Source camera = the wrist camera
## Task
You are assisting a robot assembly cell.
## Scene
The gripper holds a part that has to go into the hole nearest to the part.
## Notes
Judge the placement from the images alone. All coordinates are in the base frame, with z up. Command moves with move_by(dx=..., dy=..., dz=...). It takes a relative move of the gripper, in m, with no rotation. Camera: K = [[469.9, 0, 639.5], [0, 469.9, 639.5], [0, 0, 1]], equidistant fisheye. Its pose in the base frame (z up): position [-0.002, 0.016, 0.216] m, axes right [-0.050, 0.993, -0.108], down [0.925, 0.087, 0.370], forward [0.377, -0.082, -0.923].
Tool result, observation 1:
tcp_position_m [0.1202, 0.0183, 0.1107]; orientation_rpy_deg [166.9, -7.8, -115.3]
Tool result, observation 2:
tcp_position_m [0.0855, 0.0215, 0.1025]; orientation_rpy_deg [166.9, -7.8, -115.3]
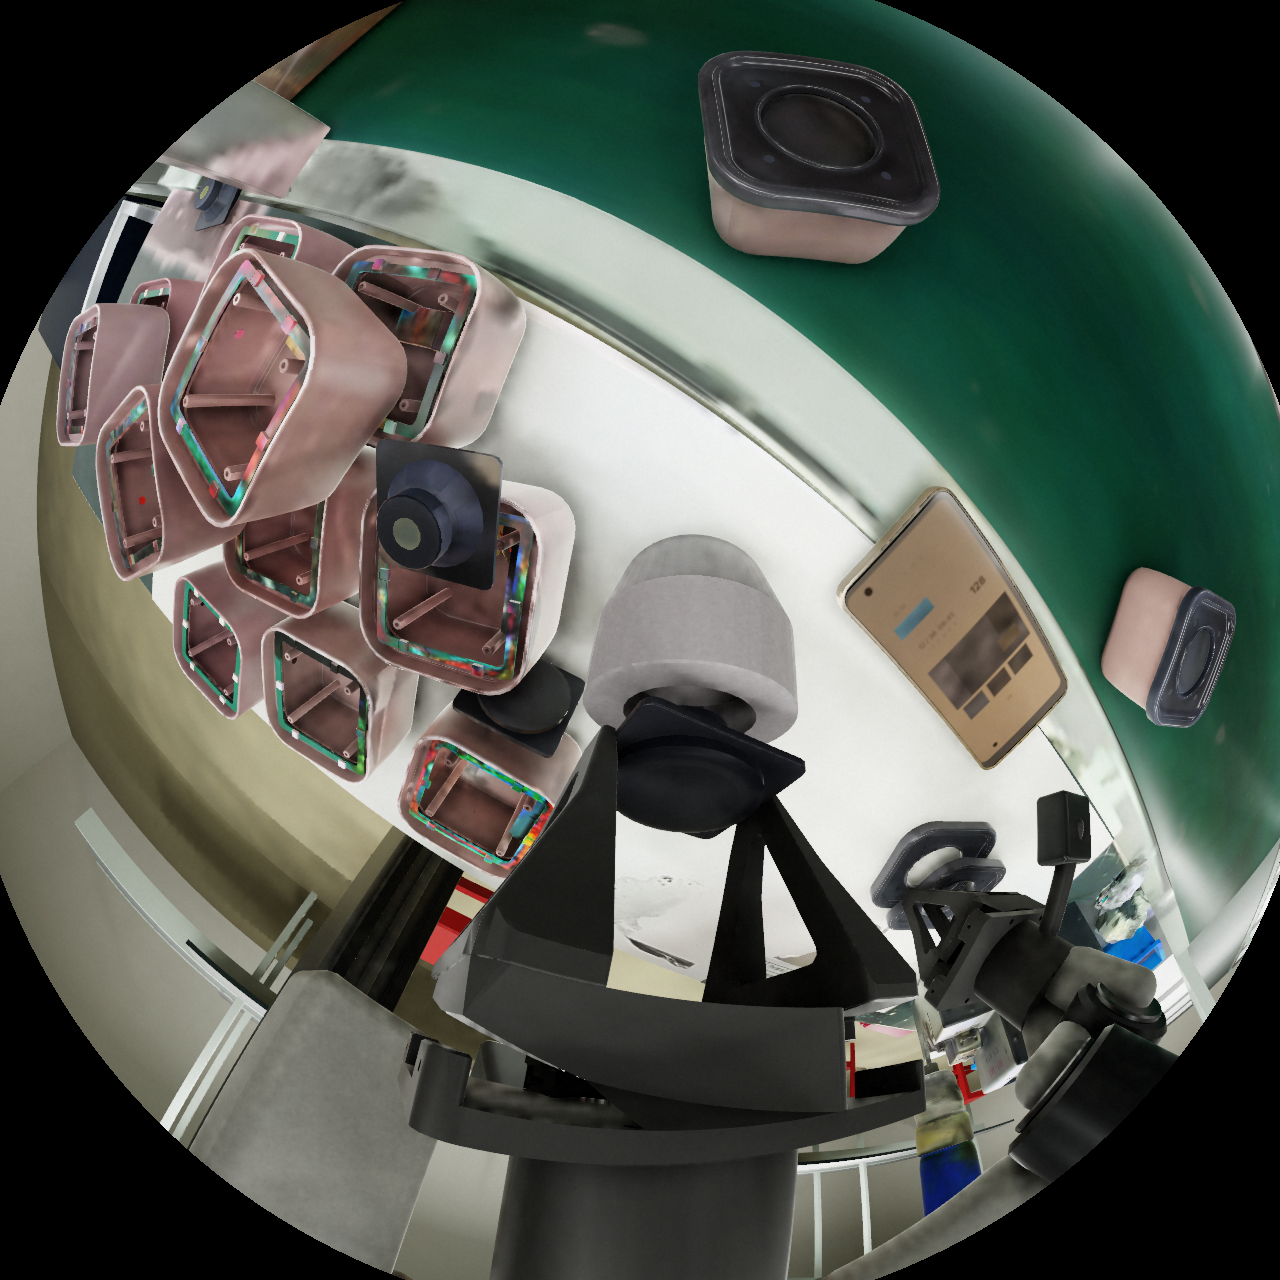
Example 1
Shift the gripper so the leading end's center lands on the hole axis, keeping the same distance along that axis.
move_by(dx=0.0000, dy=0.0003, dz=0.0000)
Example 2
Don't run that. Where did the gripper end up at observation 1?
[0.1202, 0.0183, 0.1107]
